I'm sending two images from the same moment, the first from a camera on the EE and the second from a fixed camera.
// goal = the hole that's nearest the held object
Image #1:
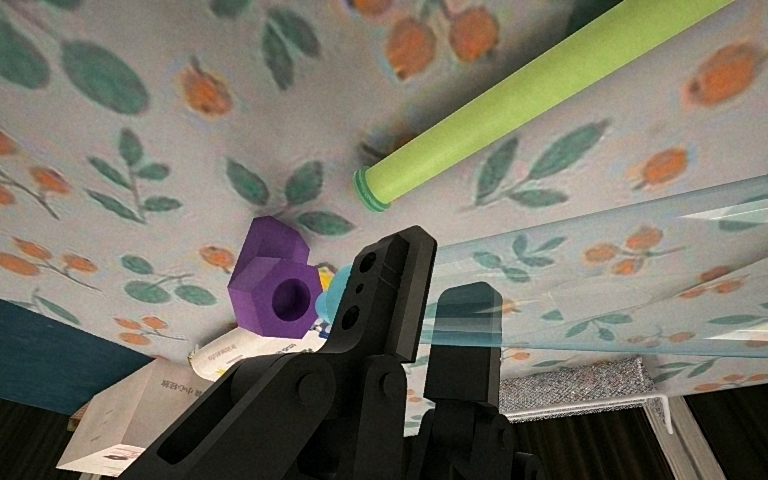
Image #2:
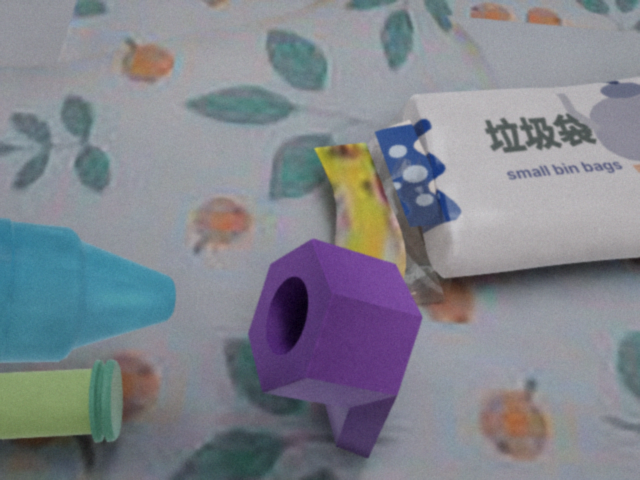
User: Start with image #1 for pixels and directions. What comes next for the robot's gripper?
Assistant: Swing the held object's rear end 9.2° toward the bottom of the picture and 5.1° further from the camera, pivoting on its leading end. Shift the held object 1 mm toward the bottom of the picture and 3 mm further from the camera. Then guide it straight in.
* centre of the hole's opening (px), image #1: (292, 299)
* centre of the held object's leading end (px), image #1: (325, 305)
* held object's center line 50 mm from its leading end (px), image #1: (403, 298)
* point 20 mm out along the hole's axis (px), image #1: (313, 304)
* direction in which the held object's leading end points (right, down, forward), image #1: [-0.65, 0.19, 0.73]
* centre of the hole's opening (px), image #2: (286, 315)
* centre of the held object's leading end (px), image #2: (169, 298)
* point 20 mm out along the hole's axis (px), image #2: (221, 299)
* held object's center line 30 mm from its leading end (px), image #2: (44, 292)
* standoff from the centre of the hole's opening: 35 mm
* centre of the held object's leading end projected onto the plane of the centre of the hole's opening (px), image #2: (287, 326)
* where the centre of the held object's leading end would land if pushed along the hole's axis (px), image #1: (286, 297)
